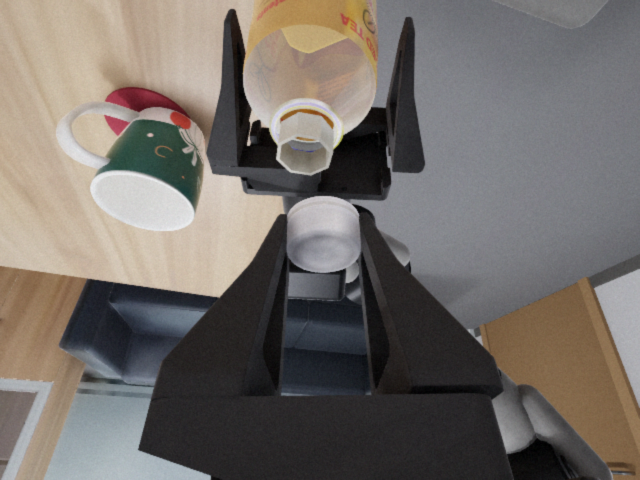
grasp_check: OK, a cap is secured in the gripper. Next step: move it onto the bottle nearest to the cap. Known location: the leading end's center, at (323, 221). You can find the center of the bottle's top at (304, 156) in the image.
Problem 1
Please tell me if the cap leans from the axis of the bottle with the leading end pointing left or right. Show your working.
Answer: Leading end at (323, 221)
10 mm back along its center line: (323, 241)
If it were straight, that would be at (322, 242)
The difference has a component of 1.1 px right
At about 2.55 px/mm, that's 1.1 / 2.55 = 0.4 mm
Its tail end leans asin(0.4 / 10) = 2° that way, so its leading end points left
Answer: Left
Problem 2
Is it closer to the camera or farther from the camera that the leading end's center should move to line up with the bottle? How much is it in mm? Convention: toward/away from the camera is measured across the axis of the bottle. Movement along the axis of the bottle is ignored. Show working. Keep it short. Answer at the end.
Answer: Leading end at (323, 221), bottle at (304, 156)
Gap along the axis ≈ 23.3 mm
Pushed straight on, it lands at (325, 178)
Its miss has a component of 20.6 px farther from the camera
Scale that way ≈ 1.62 px/mm
Offset = 20.6 / 1.62 = 12.7 mm
Answer: Closer, 12.7 mm
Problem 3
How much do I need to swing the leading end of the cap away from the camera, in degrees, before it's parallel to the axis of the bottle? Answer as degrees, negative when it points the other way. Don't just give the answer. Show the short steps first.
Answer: Leading end at (323, 221)
10 mm back along its center line: (323, 241)
If it were straight, that would be at (322, 242)
The difference has a component of 1.5 px closer to the camera
At about 1.32 px/mm, that's 1.5 / 1.32 = 1.1 mm
Its tail end leans asin(1.1 / 10) = 6° that way, so its leading end points farther from the camera
Answer: -6
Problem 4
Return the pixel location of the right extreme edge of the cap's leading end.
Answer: (359, 223)
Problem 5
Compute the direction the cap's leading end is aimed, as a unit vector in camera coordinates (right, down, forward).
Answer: [-0.01, -0.79, 0.61]
